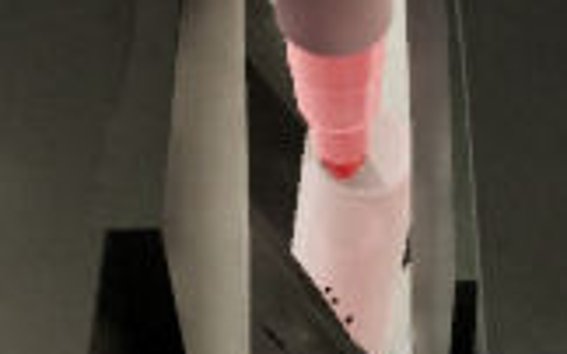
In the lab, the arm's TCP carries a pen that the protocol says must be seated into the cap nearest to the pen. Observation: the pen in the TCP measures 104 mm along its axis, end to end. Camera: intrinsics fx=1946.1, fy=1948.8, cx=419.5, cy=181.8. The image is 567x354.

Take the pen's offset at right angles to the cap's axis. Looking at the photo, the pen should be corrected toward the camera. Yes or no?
No

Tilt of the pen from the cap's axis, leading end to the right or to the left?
Right

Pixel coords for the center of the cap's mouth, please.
(362, 149)

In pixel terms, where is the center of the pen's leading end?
(342, 177)

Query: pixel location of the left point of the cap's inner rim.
(313, 142)

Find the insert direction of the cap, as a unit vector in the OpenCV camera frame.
[-0.11, 0.57, 0.82]

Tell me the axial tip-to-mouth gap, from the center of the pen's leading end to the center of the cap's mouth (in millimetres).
4.9 mm

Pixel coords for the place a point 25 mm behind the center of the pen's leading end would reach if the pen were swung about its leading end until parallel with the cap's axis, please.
(362, 25)

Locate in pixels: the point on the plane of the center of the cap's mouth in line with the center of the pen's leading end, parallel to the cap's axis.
(338, 203)
